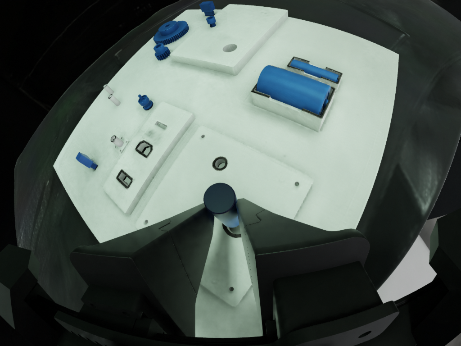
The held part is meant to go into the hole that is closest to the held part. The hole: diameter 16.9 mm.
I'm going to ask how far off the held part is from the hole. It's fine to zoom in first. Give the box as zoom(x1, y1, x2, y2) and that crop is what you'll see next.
zoom(180, 170, 280, 270)
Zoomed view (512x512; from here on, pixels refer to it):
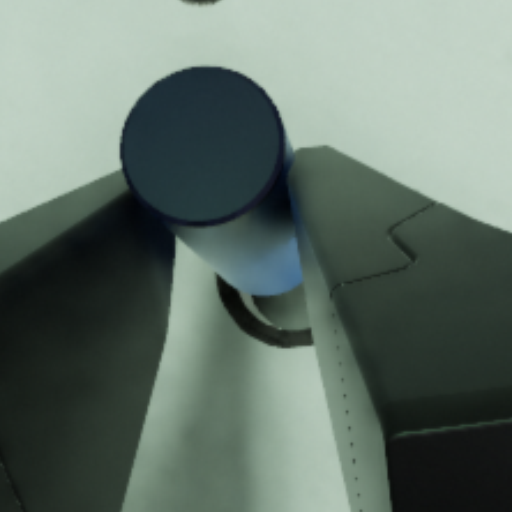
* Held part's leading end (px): [265, 239]
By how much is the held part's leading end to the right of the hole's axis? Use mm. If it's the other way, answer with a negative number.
-3.1
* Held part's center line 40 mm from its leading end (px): [217, 168]
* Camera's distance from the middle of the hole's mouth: 14.9 cm
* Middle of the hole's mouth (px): [293, 270]
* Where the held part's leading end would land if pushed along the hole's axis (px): [272, 243]
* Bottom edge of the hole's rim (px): [293, 330]
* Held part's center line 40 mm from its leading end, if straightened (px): [179, 188]
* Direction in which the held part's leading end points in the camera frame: [0.13, 0.39, 0.91]
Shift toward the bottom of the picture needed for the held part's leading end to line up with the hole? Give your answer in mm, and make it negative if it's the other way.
4.0
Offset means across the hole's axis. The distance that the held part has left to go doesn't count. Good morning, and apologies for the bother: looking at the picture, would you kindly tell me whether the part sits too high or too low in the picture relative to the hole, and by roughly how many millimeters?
Too high, by 4.0 mm
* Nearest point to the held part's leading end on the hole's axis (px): [287, 267]
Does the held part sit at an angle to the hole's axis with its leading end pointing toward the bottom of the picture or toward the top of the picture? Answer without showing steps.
Down
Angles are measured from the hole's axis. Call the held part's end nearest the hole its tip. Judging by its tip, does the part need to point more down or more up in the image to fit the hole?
up
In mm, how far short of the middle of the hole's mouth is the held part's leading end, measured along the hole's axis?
Unclear when looking along the axis: roughly 0 to 11 mm. A side view would help.
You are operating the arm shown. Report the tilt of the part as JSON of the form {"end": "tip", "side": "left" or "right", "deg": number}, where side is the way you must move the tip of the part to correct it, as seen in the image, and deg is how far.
{"end": "tip", "side": "right", "deg": 5.6}
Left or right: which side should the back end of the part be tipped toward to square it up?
Left
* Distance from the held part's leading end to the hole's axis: 5.0 mm
